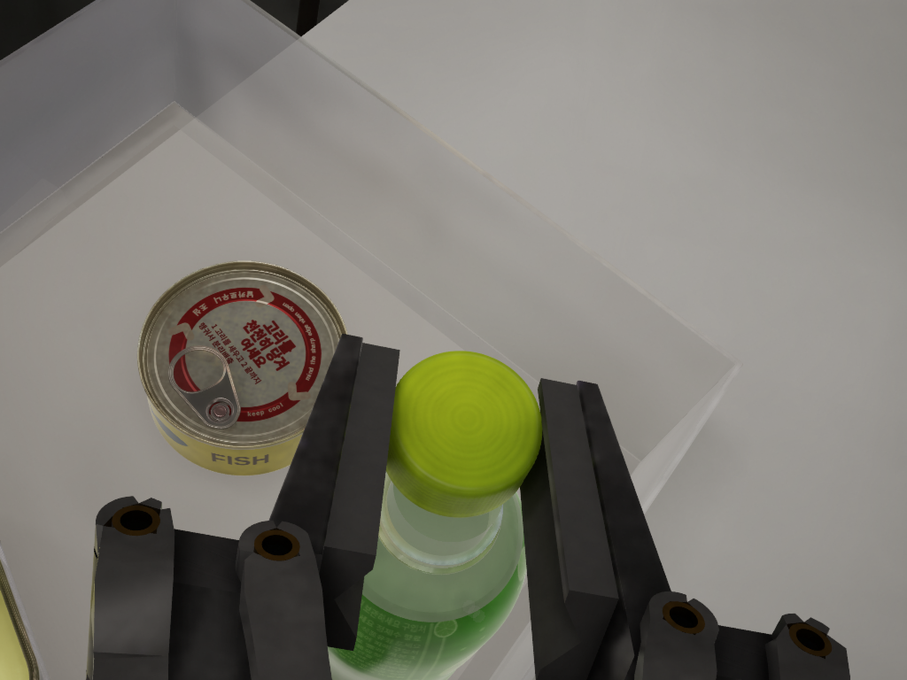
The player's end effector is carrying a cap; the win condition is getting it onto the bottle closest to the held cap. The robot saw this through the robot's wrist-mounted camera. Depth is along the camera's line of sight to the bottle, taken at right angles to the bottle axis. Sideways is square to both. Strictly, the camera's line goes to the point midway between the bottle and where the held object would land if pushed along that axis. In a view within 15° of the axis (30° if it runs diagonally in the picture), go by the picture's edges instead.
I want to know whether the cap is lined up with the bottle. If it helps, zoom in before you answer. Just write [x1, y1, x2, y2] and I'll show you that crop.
[290, 300, 580, 590]
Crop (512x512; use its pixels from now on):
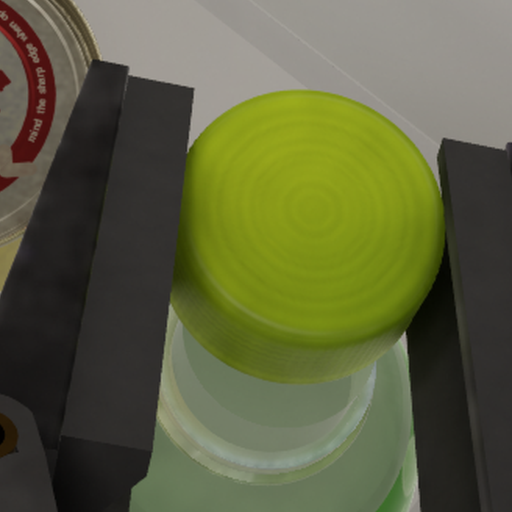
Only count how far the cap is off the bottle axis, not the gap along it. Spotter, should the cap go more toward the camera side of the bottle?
No
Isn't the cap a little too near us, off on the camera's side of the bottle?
Yes
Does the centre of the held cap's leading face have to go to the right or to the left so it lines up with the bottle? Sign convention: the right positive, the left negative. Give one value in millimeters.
3.0
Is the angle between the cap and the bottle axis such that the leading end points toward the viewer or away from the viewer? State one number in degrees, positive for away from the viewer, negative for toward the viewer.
0
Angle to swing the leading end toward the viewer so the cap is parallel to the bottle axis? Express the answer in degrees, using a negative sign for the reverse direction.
0
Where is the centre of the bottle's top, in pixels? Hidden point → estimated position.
(281, 330)
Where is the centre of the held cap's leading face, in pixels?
(292, 253)
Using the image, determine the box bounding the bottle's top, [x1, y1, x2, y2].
[182, 237, 378, 427]
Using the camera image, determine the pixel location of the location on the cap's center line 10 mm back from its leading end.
(308, 219)
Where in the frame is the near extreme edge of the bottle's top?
(237, 417)
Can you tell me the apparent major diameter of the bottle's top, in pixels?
199
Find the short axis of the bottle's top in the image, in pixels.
187
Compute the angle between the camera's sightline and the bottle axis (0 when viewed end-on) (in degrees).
21
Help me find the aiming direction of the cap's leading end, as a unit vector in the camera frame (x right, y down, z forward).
[-0.17, 0.45, 0.88]
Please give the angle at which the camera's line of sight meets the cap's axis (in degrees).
23
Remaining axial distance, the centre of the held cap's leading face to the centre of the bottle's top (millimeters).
31.1 mm
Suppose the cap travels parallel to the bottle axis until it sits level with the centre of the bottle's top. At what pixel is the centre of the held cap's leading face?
(250, 340)
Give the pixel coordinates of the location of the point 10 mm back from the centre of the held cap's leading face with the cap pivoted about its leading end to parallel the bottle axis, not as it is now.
(308, 220)
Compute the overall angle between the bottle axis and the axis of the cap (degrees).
0
